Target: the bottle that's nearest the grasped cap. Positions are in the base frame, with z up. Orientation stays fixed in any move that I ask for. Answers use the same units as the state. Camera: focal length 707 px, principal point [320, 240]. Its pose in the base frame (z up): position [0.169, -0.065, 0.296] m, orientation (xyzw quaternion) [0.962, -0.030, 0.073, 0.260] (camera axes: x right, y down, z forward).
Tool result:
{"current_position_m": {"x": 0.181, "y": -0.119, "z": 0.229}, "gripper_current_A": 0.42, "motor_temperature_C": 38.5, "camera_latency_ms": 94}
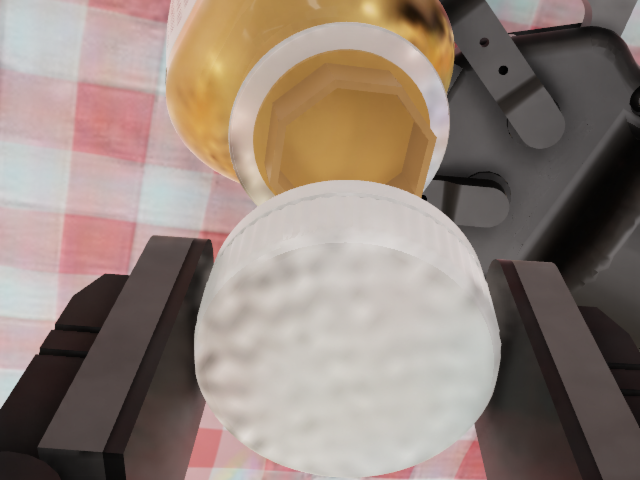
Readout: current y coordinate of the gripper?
-0.119 m
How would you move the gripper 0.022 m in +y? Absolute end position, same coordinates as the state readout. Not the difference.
{"x": 0.181, "y": -0.097, "z": 0.229}
